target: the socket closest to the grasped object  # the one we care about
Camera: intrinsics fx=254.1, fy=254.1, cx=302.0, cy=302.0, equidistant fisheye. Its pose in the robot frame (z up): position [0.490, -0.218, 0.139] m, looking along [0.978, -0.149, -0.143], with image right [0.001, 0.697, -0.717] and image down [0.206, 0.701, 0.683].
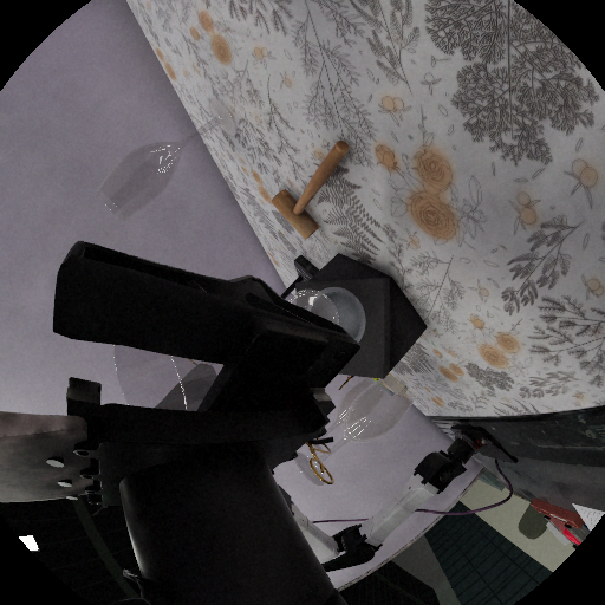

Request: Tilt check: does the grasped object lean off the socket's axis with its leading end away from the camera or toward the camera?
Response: Away
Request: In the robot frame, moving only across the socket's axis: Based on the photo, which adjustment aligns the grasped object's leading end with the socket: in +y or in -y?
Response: +y
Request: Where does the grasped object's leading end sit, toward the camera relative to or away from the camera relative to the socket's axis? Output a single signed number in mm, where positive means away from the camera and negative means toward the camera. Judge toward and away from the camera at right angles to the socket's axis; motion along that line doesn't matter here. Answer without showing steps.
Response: 8
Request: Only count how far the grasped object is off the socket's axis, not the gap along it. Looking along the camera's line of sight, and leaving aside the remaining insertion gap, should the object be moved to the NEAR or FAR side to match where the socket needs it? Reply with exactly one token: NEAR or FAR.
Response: NEAR
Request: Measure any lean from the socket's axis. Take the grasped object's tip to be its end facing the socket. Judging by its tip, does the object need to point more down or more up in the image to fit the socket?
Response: down
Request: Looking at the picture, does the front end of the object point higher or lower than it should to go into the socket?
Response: higher
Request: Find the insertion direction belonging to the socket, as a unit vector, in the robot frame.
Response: [0.81, 0.22, -0.54]
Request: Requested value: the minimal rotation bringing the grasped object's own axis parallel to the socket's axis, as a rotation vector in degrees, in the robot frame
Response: [4, 5, 7]
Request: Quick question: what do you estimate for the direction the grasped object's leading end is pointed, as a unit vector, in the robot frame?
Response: [0.88, 0.08, -0.47]
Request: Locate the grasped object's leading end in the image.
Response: (309, 320)
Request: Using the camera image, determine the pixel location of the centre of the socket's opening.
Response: (334, 320)
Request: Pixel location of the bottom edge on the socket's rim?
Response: (339, 348)
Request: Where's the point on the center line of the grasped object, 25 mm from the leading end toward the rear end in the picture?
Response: (299, 324)
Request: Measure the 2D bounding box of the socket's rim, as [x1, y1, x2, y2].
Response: [309, 292, 360, 348]
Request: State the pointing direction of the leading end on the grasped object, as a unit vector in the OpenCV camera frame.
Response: [0.40, -0.09, 0.91]
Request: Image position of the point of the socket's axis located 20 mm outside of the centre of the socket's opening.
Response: (326, 322)
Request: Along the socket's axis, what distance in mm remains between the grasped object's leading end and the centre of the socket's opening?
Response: Unclear at this size: probably 34 to 66 mm. A closer look would settle it.
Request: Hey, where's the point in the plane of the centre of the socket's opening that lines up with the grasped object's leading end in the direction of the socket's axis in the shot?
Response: (327, 316)
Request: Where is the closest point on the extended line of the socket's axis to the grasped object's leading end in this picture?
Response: (316, 324)
